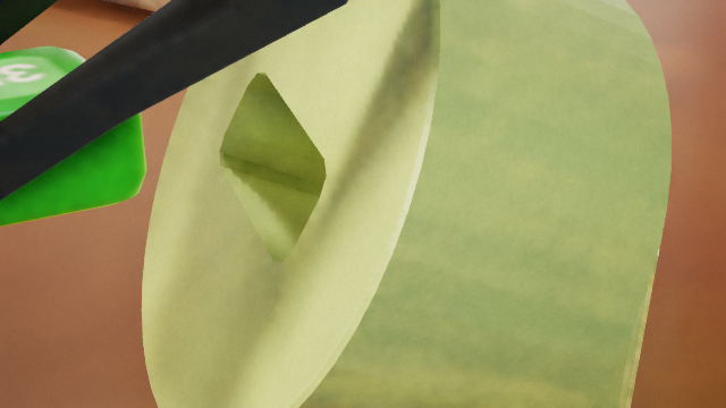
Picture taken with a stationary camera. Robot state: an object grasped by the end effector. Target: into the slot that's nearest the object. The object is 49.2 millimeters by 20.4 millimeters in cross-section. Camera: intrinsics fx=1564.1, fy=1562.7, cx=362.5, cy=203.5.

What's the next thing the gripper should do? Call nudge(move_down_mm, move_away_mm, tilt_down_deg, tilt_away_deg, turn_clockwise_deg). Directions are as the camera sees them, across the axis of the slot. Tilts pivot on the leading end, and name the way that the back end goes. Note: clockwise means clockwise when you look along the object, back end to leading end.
nudge(-0.6, 1.5, -27, -2, 11)

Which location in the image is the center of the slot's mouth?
(268, 162)

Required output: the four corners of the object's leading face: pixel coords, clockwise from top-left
(77, 46), (144, 95), (154, 191), (87, 132)

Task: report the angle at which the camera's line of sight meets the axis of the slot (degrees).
66°

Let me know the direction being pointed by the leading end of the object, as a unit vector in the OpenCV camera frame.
[0.90, -0.19, 0.39]

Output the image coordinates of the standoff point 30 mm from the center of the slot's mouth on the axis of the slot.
(129, 117)

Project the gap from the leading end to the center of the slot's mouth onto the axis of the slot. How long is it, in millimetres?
33 mm

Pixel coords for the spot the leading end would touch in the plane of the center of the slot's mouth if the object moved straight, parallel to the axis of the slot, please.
(271, 166)

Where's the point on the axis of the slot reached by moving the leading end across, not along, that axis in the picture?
(112, 111)
